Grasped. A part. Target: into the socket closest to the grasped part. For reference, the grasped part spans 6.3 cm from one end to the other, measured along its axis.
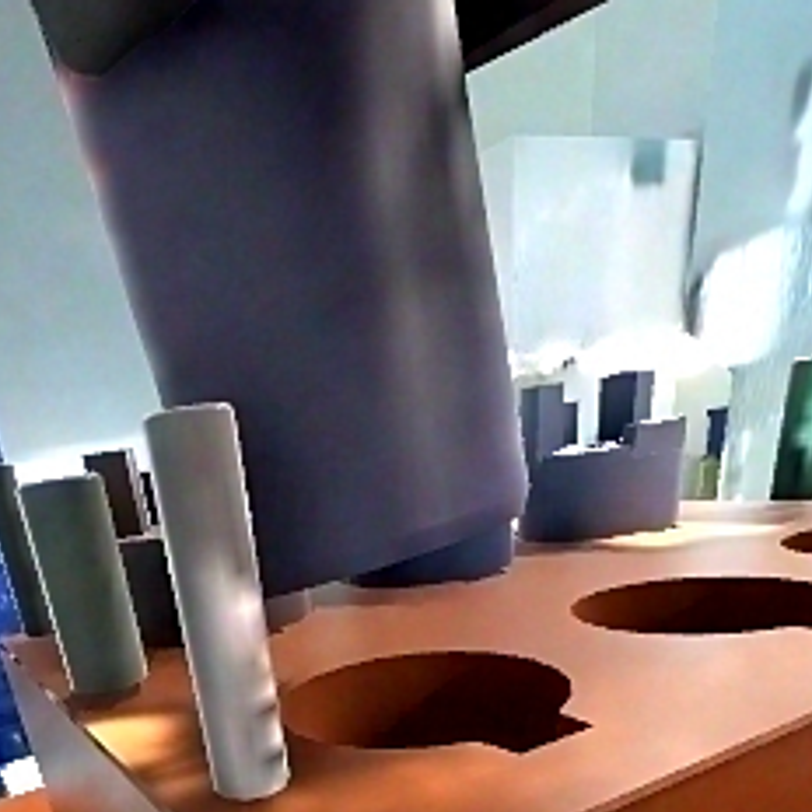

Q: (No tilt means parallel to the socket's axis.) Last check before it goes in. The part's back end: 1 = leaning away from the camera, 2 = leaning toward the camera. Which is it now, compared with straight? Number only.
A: 1
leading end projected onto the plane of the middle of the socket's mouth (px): [383, 691]
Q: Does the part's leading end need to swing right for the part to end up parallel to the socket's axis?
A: no
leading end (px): [372, 557]
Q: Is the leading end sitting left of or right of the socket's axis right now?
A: left
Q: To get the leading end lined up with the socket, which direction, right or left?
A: right
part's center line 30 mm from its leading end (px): [279, 170]
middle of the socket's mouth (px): [431, 696]
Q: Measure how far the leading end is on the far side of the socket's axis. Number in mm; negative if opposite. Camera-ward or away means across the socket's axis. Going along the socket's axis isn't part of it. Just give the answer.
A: 3
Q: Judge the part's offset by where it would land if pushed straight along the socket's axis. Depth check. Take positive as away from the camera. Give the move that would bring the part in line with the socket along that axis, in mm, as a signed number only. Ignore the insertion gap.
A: -3
